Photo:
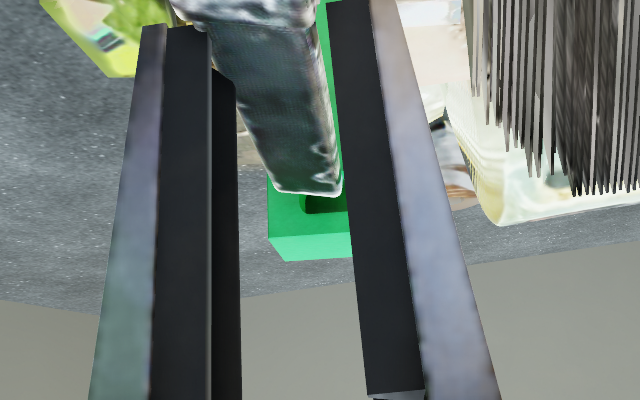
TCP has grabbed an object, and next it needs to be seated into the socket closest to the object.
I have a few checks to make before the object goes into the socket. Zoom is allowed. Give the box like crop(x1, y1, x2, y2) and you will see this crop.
crop(230, 0, 470, 240)
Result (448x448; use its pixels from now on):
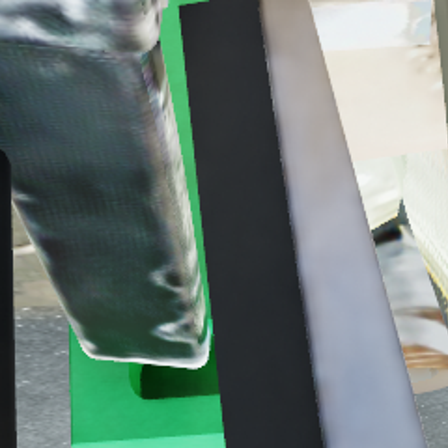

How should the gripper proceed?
Turn the object 10 degrees anticlockwise, as seen from its tail end. Move the object 9.2 mm to the right and 3.9 mm nearer to the camera. Then slide it straight in.

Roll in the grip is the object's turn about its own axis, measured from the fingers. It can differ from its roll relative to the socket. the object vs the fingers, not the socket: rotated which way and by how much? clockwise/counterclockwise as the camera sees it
clockwise, 13°

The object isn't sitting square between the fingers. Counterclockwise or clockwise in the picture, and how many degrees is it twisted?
Clockwise, 13°

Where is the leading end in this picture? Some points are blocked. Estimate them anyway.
[148, 345]

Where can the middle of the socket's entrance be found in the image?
[207, 356]

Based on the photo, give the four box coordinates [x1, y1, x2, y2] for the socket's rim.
[127, 315, 289, 399]

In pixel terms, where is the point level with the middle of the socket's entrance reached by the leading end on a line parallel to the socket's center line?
[150, 350]
